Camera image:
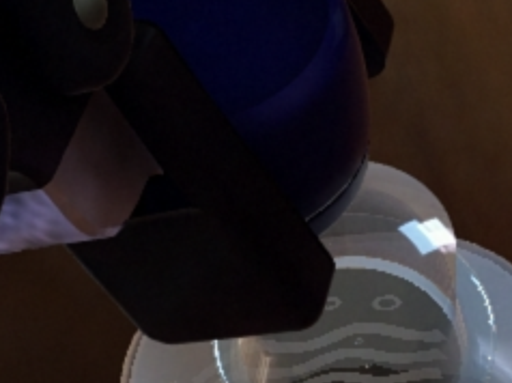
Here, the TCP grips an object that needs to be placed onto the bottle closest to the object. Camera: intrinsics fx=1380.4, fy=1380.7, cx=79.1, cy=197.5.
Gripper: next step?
Swing the object's top 5 deg to the right and 4 deg toward the viewer, pivoting on its lower end. Shift the object 11 mm to the right and 9 mm toward the viewer. Then slide it straight on.
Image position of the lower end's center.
(239, 167)
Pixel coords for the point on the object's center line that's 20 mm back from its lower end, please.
(203, 40)
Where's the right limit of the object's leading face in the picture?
(370, 146)
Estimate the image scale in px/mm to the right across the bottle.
9.4
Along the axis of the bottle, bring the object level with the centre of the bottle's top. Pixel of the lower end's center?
(242, 187)
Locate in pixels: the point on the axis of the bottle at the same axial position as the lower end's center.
(346, 225)
